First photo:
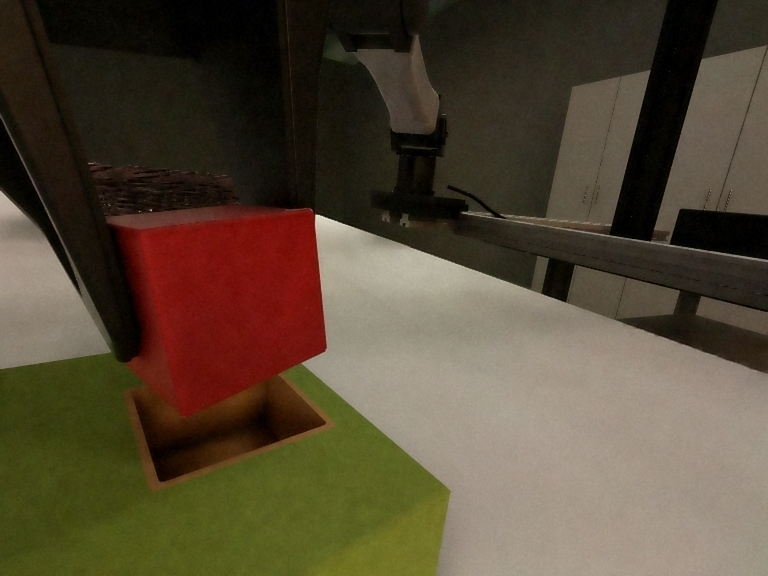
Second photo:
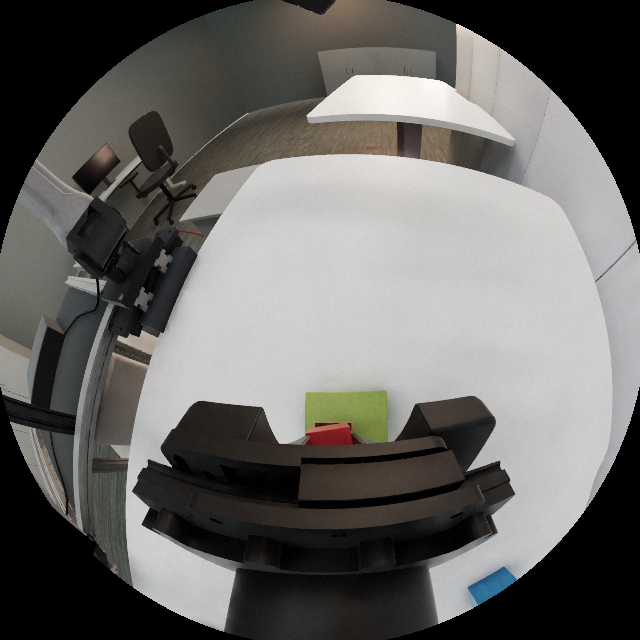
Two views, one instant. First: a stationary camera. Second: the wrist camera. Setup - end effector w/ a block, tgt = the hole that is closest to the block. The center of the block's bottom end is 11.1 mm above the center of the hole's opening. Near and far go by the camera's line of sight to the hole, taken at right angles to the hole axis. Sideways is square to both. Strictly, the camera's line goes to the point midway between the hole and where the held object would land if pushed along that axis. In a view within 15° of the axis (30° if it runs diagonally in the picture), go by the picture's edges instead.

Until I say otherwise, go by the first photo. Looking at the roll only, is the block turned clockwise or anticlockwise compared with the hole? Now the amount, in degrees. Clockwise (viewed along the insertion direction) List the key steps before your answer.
Across its leading end, its midline runs from x=147, y=388 to x=285, y=333
Matched to the hole, that would run from x=144, y=383 to x=291, y=336
So it's rolled about 10° anticlockwise
Answer: anticlockwise, 10°
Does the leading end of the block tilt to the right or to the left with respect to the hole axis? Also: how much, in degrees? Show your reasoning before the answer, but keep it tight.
Leading end at x=226, y=357
20 mm back along its center line: x=208, y=260
If it were straight, that would be at x=226, y=259
The difference has a component of 17.9 px to the left
At about 5.85 px/mm, that's 17.9 / 5.85 = 3.1 mm
Its back end leans asin(3.1 / 20) = 9° that way, so its leading end points to the right
Answer: right, 9°
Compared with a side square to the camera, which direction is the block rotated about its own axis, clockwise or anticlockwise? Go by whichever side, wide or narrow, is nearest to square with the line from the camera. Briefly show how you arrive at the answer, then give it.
Across its leading end, its midline runs from x=147, y=388 to x=285, y=333
Square to the camera, that would run from x=143, y=375 to x=296, y=341
So it's rolled about 23° anticlockwise
Answer: anticlockwise
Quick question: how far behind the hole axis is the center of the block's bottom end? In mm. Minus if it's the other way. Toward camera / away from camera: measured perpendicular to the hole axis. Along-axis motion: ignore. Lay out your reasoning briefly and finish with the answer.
Leading end at x=226, y=357, hole at x=226, y=407
Gap along the axis ≈ 11.1 mm
Pushed straight in, it lands at x=226, y=406
Its miss has a component of 0.6 px away from the viewer
Scale that way ≈ 2.63 px/mm
Offset = 0.6 / 2.63 = 0.2 mm
Answer: 0.2
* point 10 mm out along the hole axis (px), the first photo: x=227, y=363
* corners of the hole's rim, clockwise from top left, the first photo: x=130, y=391, x=266, y=362, x=327, y=423, x=159, y=483
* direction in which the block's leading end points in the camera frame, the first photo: [0.04, 0.96, 0.29]
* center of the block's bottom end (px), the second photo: x=330, y=443
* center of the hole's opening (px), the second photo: x=332, y=441
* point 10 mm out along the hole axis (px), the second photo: x=330, y=443
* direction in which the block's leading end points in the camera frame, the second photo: [0.05, 0.34, 0.94]
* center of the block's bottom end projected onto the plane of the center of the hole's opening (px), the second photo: x=332, y=441
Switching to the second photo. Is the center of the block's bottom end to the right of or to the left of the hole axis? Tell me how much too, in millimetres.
right, 0.1 mm
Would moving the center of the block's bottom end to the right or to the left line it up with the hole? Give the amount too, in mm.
left, 0.1 mm
